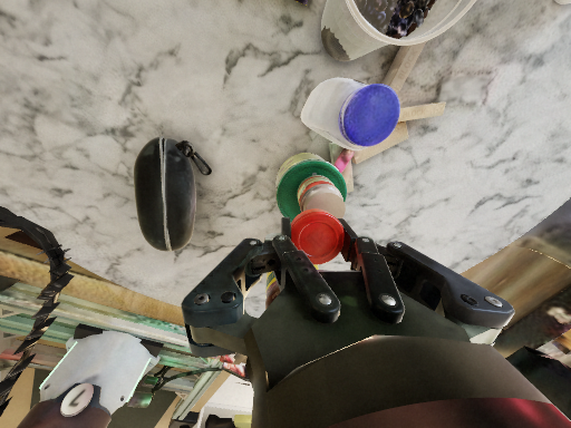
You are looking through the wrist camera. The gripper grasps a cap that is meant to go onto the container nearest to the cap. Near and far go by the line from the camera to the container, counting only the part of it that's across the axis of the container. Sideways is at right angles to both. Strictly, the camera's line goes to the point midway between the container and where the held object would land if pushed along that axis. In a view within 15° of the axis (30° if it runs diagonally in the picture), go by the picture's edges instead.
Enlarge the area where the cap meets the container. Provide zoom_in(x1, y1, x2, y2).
zoom_in(250, 170, 380, 300)
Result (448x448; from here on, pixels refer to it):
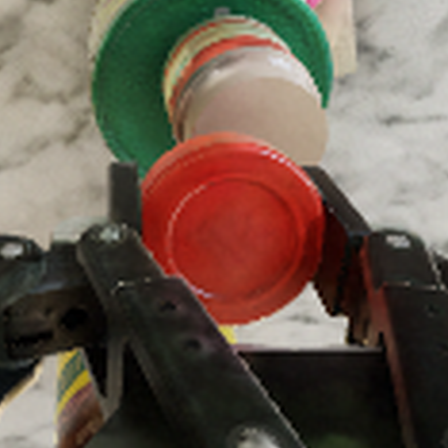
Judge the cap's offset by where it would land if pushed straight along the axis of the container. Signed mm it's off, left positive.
17.3 mm
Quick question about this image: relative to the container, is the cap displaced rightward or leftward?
It's displaced leftward.
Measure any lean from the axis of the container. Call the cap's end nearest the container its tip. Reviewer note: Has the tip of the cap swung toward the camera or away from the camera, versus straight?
The tip has swung 12.6° away from the camera.
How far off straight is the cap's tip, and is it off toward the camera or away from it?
12.6°, away from the camera
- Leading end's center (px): (221, 219)
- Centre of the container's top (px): (259, 143)
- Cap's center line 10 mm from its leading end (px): (228, 234)
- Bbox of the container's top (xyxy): [189, 76, 328, 203]
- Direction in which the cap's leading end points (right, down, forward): [-0.03, -0.24, 0.97]
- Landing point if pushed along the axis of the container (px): (201, 164)
